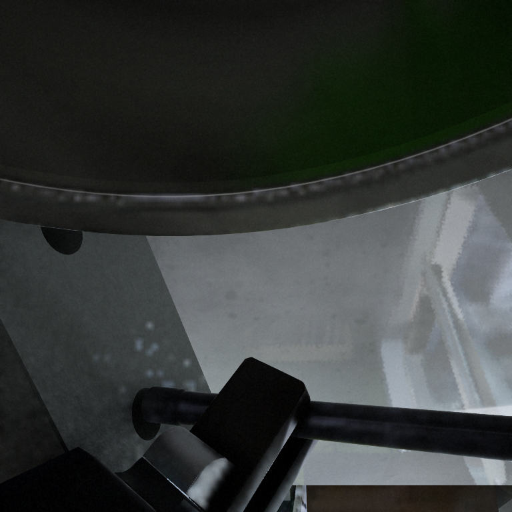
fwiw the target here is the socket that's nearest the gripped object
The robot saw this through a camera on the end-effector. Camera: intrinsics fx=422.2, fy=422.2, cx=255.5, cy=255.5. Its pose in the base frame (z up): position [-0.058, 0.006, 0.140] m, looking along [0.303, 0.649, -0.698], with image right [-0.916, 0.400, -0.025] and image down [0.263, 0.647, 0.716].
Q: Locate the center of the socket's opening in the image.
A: (147,413)
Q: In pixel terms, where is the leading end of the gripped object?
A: (151,403)
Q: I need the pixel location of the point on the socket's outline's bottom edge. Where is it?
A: (149,440)
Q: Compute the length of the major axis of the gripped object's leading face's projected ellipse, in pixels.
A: 36
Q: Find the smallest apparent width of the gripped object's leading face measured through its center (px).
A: 19
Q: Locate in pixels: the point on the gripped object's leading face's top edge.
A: (152,386)
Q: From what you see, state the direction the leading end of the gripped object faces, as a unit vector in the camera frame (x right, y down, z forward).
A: [-0.93, 0.04, 0.37]
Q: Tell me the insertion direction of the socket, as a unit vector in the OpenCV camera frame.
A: [-0.92, 0.26, 0.30]
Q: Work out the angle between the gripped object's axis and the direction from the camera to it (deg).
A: 55
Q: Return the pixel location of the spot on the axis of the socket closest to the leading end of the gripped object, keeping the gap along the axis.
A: (155,412)
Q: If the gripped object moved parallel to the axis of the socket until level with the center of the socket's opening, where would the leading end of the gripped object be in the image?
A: (143,405)
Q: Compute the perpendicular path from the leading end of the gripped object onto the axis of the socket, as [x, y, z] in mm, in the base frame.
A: [0.0, 2.7, 1.5]
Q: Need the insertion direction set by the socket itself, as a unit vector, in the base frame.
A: [1.00, 0.00, 0.00]
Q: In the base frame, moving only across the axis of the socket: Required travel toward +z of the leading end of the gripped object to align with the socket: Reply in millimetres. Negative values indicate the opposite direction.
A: 1.5
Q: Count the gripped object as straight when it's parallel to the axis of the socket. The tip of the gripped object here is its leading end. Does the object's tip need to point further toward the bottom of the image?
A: Yes
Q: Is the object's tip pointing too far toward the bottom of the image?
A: No
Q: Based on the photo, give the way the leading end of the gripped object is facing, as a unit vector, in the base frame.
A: [0.97, -0.10, -0.20]
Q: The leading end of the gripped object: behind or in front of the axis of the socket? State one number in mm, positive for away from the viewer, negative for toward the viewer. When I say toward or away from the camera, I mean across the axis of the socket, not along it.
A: -1.6
